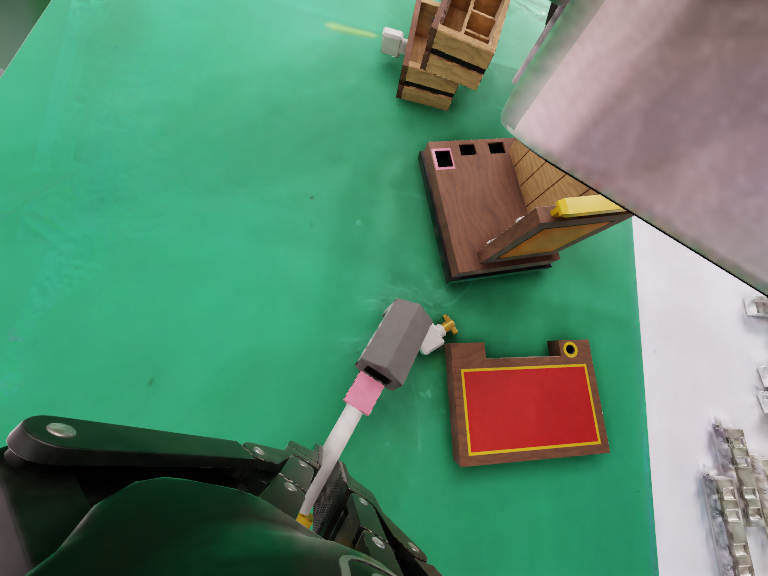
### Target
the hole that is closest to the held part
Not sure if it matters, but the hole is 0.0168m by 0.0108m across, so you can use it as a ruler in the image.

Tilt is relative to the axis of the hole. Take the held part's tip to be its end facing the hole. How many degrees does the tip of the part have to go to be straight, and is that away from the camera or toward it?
10°, away from the camera
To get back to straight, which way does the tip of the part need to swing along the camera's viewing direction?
Away from the camera
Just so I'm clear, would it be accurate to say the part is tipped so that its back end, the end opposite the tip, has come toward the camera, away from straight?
No
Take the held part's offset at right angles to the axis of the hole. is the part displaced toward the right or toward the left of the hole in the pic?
toward the left
